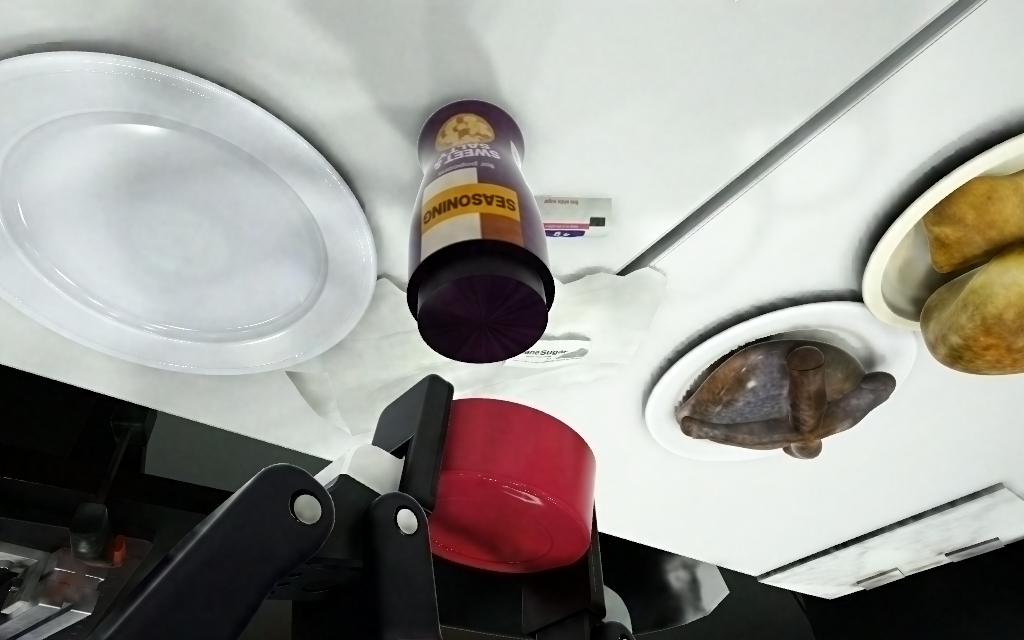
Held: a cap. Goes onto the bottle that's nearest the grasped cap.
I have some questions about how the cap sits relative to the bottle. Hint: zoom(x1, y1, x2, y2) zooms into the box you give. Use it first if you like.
zoom(310, 180, 740, 610)
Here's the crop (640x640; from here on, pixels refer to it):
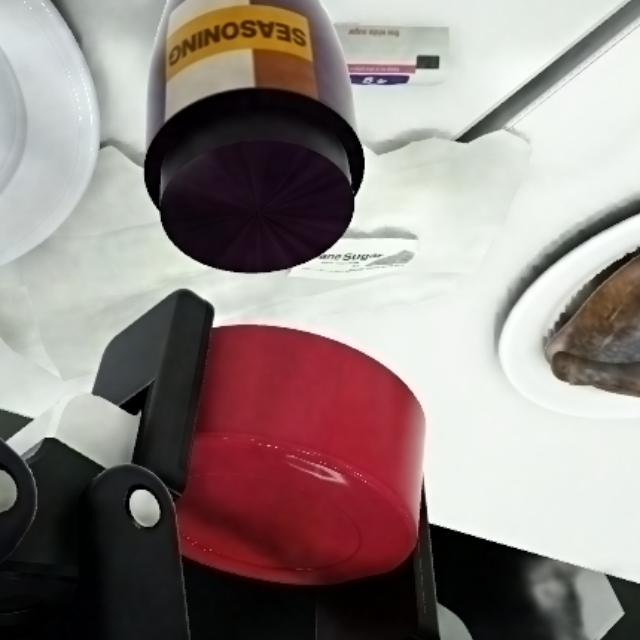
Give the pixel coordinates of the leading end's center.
(283, 411)
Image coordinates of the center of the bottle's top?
(258, 212)
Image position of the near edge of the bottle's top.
(252, 139)
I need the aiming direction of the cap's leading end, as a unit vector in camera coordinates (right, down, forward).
[0.17, -0.70, 0.70]
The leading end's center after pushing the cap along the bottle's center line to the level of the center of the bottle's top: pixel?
(266, 204)
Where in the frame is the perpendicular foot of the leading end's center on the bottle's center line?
(272, 419)
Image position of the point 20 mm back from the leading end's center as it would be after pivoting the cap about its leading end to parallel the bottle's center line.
(292, 524)
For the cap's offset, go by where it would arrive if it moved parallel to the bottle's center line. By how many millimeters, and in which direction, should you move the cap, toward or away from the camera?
2.4 mm away from the camera
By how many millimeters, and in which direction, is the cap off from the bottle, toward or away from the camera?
2.4 mm toward the camera
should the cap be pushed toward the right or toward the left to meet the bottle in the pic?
toward the left
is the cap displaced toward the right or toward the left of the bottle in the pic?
toward the right
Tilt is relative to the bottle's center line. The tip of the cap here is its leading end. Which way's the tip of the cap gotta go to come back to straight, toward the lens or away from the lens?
Toward
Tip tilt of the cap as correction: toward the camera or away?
As correction, the tip should be tilted 2° toward the camera.
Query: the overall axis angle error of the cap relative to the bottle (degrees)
15°
